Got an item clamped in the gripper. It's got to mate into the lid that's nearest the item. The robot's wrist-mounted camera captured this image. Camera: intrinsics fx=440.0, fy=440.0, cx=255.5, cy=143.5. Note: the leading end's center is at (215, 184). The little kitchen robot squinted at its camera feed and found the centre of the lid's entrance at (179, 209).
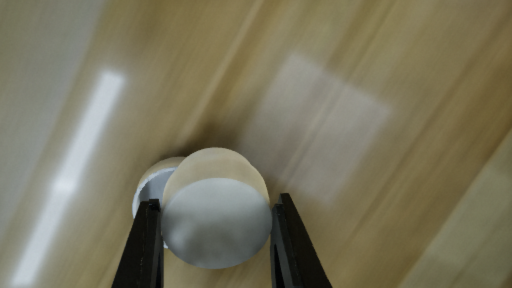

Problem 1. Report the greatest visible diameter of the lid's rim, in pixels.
87 px
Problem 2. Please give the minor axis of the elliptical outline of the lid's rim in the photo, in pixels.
76 px
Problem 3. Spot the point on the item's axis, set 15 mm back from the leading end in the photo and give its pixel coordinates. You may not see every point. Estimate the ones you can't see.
(216, 209)
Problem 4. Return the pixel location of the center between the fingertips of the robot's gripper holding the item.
(216, 208)
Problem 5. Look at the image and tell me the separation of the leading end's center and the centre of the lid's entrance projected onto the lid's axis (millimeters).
5.0 mm
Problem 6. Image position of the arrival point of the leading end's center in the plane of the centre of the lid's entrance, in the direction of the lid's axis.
(214, 179)
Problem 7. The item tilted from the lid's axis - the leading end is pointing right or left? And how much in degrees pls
0°
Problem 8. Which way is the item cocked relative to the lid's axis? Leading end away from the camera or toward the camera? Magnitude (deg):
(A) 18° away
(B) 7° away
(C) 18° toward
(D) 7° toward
D
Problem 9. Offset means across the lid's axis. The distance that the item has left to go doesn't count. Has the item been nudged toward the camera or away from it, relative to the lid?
Toward it
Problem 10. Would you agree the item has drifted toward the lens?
Yes
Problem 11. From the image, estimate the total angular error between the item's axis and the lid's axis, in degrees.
7°
